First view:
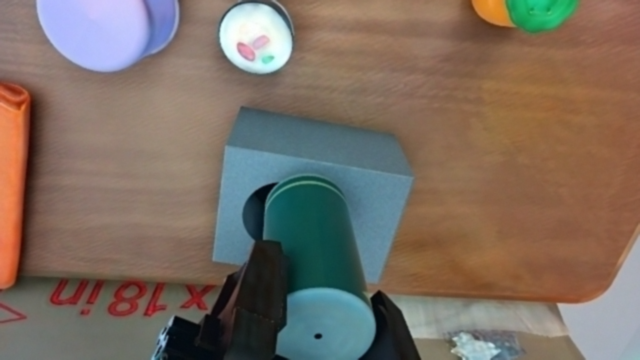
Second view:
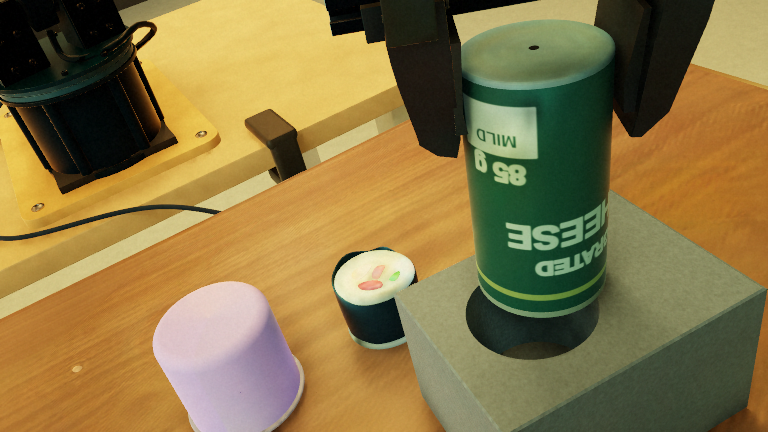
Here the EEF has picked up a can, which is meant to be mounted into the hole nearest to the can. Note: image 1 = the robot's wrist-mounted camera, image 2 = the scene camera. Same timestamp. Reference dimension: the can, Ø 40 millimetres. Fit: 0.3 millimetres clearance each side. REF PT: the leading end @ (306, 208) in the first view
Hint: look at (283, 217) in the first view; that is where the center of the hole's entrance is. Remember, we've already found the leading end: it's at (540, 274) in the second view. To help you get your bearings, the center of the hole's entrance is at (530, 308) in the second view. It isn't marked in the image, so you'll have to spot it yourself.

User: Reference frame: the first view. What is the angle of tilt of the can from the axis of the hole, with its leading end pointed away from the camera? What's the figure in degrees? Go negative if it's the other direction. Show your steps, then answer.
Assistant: If it were straight, the can would be seen about 32° from end-on
It's seen about 33° from end-on
Its tail end leans 33 - 32 = 1° further from the camera, so its leading end points nearer to the camera
Final answer: -1

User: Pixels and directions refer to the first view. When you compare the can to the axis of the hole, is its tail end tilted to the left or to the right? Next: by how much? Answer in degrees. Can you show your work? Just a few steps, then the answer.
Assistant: Leading end at (306, 208)
50 mm back along its center line: (312, 279)
If it were straight, that would be at (307, 277)
The difference has a component of 5.6 px to the right
At about 2.58 px/mm, that's 5.6 / 2.58 = 2.2 mm
Its tail end leans asin(2.2 / 50) = 3° that way, so its leading end points to the left
Final answer: right, 3°

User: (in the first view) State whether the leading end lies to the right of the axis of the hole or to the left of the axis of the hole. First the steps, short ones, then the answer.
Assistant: Leading end at (306, 208), hole at (283, 217)
Gap along the axis ≈ 2.2 mm
Pushed straight in, it lands at (306, 206)
Its miss has a component of 22.7 px to the right
Scale that way ≈ 2.02 px/mm
Offset = 22.7 / 2.02 = 11.2 mm
Final answer: right

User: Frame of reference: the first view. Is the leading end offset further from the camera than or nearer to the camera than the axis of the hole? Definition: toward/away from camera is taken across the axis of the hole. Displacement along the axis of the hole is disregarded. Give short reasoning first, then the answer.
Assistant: The first view: leading end at (306, 208), hole at (283, 217)
The second view: leading end at (540, 274), hole at (530, 308)
Let g be the gap along the axis, d the offset away from the first view's camera, and s the offset to the right in the first view
s ≈ 11.2 mm
In the first view it looks -5.2 mm out along the axis: 0.55 g + 0.83 d - 0.04 s = -5.2
In the second view it looks 10.6 mm out along the axis: 0.7 g - 0.55 d + 0.45 s = 10.6
Solving: g = 2.3 mm, d = -7.2 mm
Final answer: nearer

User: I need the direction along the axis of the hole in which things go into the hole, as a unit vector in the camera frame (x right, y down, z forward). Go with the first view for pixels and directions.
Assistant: [-0.03, -0.47, 0.88]

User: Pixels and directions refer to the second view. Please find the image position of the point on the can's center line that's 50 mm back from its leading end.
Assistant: (535, 140)

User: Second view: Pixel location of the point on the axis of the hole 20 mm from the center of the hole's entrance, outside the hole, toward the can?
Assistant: (525, 260)

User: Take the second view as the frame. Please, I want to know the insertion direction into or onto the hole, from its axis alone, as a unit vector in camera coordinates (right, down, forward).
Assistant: [0.21, 0.79, 0.58]

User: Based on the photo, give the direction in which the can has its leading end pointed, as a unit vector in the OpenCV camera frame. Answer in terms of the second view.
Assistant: [0.16, 0.80, 0.58]

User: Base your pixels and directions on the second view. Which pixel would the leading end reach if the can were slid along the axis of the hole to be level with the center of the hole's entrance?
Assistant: (540, 279)
